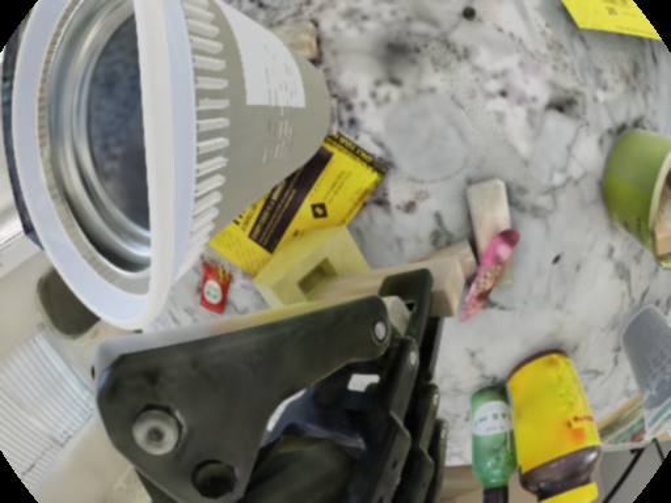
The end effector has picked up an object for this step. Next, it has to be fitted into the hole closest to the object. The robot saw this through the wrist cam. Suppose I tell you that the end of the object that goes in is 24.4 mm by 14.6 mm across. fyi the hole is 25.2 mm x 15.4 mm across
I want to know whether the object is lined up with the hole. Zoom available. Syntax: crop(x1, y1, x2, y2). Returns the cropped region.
crop(230, 190, 450, 410)
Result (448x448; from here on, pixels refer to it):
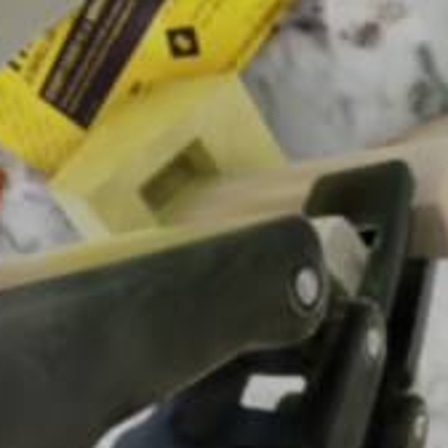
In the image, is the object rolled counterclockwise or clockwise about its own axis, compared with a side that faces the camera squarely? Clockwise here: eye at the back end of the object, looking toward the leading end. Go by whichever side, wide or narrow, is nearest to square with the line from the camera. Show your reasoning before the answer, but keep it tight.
Across its leading end, its midline runs from (190, 199) to (214, 240)
Square to the camera, that would run from (200, 194) to (204, 245)
So it's rolled about 35° counterclockwise
=> Counterclockwise
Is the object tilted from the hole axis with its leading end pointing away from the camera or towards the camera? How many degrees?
10° towards
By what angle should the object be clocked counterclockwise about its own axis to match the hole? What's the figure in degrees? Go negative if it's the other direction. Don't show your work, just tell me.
+3
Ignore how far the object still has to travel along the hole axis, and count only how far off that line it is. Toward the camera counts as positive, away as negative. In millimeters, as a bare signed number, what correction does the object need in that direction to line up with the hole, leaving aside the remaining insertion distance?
6.3
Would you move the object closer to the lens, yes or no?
Yes
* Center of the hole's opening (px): (181, 183)
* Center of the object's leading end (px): (202, 220)
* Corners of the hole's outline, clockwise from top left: (135, 189), (197, 135), (223, 176), (164, 231)
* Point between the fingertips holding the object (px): (380, 209)
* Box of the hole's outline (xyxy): [135, 135, 223, 231]
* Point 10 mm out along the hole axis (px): (199, 185)
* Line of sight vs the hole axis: 30°
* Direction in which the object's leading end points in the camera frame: [-0.71, 0.18, 0.68]
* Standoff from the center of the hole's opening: 5.1 mm
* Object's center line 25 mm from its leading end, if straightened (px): (256, 233)
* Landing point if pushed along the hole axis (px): (193, 218)
